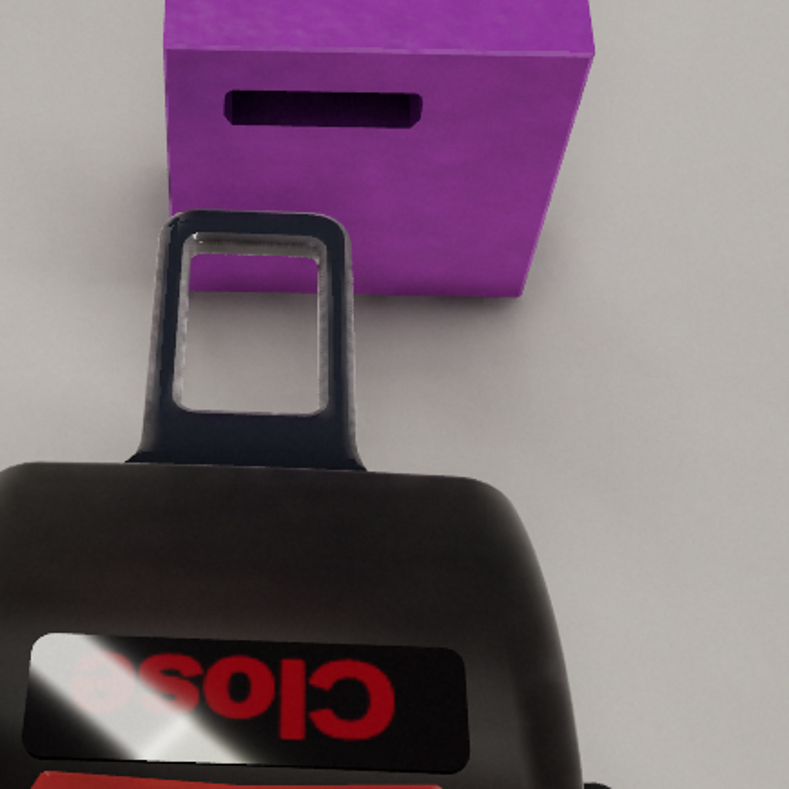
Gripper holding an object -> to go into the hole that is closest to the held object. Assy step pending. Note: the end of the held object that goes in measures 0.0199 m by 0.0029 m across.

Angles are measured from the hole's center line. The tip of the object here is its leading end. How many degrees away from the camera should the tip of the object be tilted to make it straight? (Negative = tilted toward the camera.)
-9°
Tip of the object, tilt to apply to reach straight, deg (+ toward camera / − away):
9°
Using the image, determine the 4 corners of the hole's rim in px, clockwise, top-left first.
[224, 89], [424, 93], [418, 128], [223, 124]
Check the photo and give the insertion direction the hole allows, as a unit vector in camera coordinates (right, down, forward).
[0.01, -0.89, 0.45]
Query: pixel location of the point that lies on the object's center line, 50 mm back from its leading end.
[243, 613]
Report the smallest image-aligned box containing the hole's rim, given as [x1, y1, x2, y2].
[223, 89, 424, 128]
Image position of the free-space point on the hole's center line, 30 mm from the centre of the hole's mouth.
[326, 325]
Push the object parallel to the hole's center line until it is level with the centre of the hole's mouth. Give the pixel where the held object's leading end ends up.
[256, 80]
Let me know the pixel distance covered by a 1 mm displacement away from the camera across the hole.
6.4
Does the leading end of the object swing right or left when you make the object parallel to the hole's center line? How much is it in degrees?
left, 1°
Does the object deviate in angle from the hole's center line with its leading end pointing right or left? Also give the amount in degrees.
right, 1°
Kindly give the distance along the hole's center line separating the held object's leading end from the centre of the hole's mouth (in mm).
19 mm
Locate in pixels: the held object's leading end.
[255, 218]
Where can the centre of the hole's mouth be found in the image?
[322, 109]
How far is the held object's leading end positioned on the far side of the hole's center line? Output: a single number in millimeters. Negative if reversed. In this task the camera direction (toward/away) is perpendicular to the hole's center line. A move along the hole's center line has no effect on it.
-5
